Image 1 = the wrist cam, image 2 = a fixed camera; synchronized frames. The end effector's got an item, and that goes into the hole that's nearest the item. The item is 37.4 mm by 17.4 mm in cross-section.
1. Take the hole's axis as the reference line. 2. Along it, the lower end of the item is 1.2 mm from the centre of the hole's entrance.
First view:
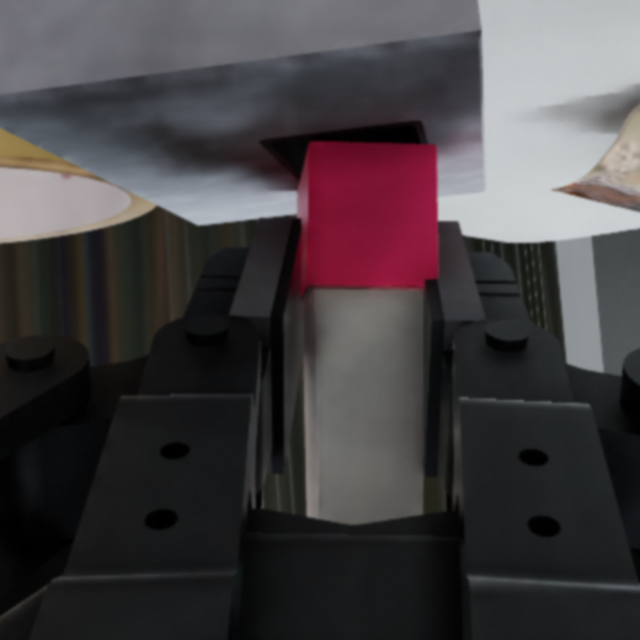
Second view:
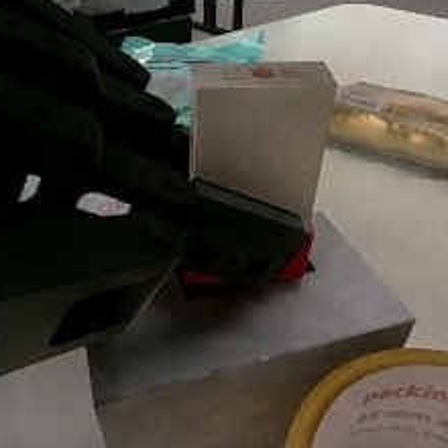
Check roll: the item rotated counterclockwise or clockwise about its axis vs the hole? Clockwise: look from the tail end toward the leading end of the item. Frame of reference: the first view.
Clockwise
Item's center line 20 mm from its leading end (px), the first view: [359, 302]
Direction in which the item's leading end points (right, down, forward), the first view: [0.00, -0.98, 0.20]
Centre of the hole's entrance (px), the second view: [241, 263]
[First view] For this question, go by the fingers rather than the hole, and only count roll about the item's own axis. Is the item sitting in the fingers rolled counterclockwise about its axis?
No
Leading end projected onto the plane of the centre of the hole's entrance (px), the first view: [359, 162]
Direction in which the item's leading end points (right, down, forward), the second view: [-0.02, 0.70, 0.71]
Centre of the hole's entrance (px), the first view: [359, 163]
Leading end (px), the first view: [359, 170]
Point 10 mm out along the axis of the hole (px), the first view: [366, 227]
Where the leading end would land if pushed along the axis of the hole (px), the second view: [241, 263]
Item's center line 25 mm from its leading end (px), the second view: [248, 202]
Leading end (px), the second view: [241, 260]
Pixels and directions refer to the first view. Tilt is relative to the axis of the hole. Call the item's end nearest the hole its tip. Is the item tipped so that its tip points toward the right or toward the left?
Its tip points toward the right.
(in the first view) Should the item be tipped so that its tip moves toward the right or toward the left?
Its tip should move toward the left.
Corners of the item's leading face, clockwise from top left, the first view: [309, 140], [438, 143], [399, 193], [297, 191]
